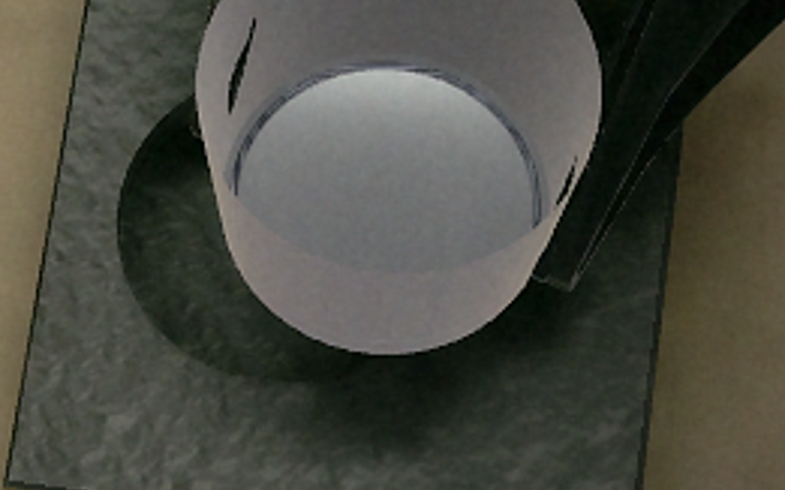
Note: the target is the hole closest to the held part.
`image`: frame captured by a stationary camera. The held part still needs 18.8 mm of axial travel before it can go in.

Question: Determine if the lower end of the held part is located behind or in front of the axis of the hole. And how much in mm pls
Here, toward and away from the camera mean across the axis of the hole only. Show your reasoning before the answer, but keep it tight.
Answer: Lower end at (384, 204), hole at (282, 224)
Gap along the axis ≈ 18.8 mm
Pushed straight in, it lands at (379, 242)
Its miss has a component of 9.9 px toward the viewer
Scale that way ≈ 5.6 px/mm
Offset = 9.9 / 5.6 = 1.8 mm
Answer: 1.8 mm in front

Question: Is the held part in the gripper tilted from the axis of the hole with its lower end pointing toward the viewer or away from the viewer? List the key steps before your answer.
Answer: If it were straight, the held part would be seen about 20° from end-on
It's seen about 23° from end-on
Its tail end leans 23 - 20 = 3° away from the viewer, so its lower end points toward the viewer
Answer: Toward

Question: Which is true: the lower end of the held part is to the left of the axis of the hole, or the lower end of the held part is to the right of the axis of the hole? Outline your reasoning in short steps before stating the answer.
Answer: Lower end at (384, 204), hole at (282, 224)
Gap along the axis ≈ 18.8 mm
Pushed straight in, it lands at (379, 242)
Its miss has a component of 98.4 px to the right
Scale that way ≈ 5.96 px/mm
Offset = 98.4 / 5.96 = 16.5 mm
Answer: Right
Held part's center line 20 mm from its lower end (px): (390, 154)
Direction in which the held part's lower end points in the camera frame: [0.04, 0.35, 0.94]
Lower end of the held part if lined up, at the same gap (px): (284, 185)
